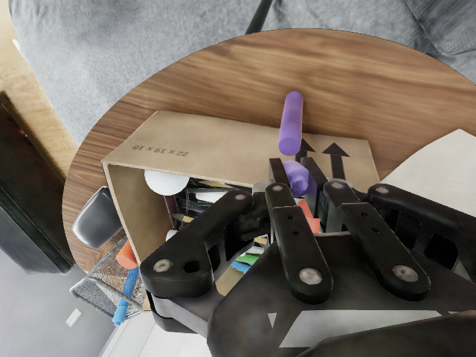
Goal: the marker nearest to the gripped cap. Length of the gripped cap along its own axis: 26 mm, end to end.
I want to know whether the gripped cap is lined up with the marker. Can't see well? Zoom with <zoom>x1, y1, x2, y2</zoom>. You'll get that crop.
<zoom>240, 120, 350, 230</zoom>
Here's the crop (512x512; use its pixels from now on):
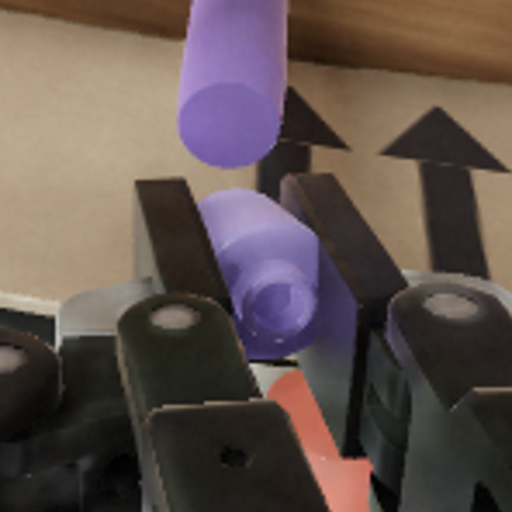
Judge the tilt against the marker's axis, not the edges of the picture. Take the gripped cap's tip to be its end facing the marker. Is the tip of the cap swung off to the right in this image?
No.
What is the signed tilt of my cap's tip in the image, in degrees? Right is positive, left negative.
-13°
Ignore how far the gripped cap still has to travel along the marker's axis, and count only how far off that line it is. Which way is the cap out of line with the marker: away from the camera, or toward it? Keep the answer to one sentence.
It is out of line away from the camera.
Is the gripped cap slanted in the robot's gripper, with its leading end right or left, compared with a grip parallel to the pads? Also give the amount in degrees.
0°
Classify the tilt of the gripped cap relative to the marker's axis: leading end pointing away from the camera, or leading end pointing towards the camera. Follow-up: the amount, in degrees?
Away, 19°
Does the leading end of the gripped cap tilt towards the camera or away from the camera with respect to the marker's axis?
Away
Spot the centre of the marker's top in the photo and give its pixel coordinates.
(227, 126)
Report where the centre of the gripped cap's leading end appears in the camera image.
(232, 242)
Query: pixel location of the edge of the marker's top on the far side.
(222, 169)
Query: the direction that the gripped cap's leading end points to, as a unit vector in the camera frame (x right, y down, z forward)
[-0.01, -0.33, 0.94]
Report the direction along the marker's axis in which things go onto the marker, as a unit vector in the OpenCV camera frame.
[0.22, -0.60, 0.76]
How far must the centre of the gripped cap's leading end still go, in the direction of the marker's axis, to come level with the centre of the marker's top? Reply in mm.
26 mm
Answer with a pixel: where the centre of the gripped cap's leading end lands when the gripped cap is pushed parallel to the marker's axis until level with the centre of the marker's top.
(245, 142)
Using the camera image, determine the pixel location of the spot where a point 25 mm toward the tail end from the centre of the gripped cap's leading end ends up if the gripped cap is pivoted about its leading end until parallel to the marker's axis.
(218, 361)
